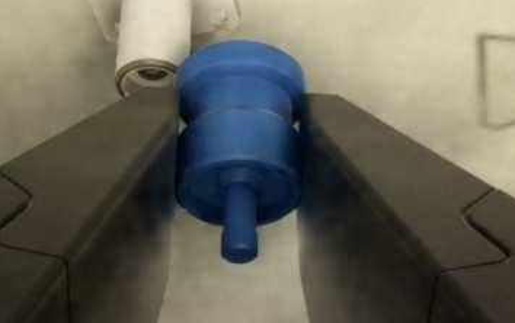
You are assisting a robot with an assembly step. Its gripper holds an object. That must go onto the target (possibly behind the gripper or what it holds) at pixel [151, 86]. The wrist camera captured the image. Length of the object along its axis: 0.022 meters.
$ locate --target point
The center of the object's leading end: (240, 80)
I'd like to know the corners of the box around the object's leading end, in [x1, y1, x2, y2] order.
[174, 36, 305, 120]
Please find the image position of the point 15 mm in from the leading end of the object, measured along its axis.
(239, 194)
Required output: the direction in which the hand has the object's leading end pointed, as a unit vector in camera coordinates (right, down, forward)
[-0.02, -0.78, 0.63]
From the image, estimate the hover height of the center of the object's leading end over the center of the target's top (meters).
0.001
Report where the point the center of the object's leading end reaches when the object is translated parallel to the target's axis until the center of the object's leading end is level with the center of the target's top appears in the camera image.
(240, 70)
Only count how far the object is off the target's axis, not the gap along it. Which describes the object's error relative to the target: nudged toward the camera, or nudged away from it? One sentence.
It's nudged toward the camera.
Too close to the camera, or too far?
Too close.
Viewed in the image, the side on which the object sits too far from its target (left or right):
Right
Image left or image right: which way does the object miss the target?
Image right
